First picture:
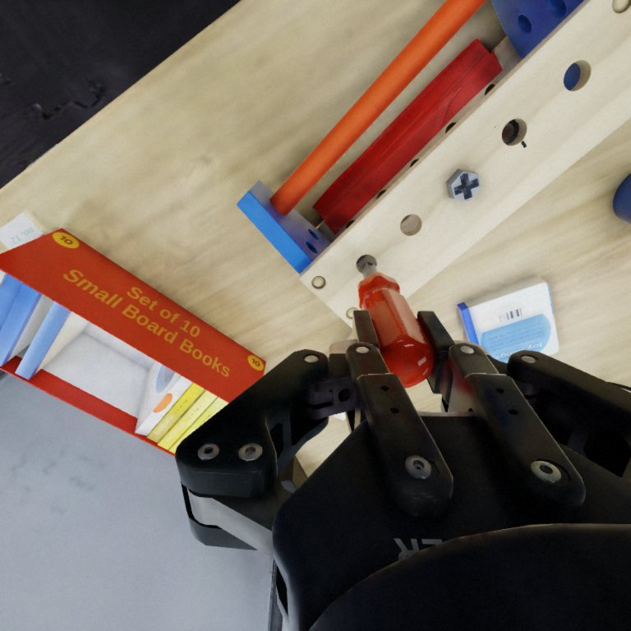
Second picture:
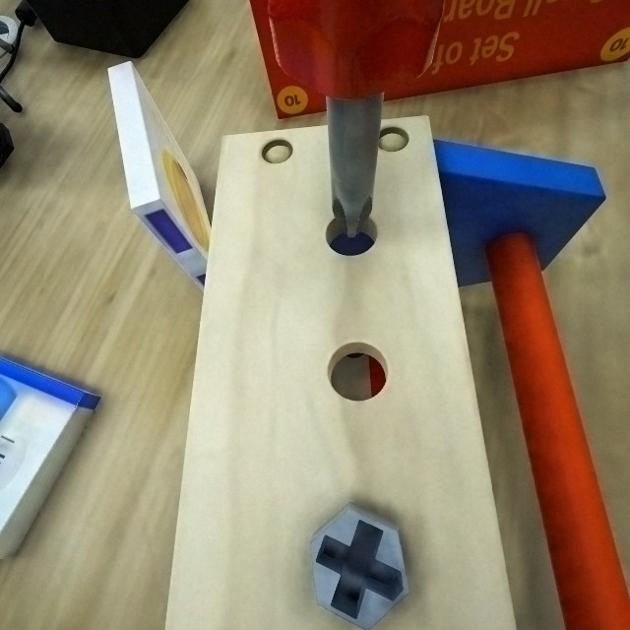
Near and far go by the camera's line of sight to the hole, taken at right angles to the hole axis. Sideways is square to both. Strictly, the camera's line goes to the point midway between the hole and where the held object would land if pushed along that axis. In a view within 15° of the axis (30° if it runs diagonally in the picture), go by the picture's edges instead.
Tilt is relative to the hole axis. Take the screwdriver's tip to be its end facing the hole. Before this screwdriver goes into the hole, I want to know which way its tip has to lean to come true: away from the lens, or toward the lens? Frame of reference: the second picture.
Toward the lens

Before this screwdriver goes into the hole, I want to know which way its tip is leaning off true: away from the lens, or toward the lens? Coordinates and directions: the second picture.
Away from the lens

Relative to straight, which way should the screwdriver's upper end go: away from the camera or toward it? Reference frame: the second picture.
Its upper end should go away from the camera.

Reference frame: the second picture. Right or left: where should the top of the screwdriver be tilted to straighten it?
left

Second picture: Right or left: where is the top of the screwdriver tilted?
right
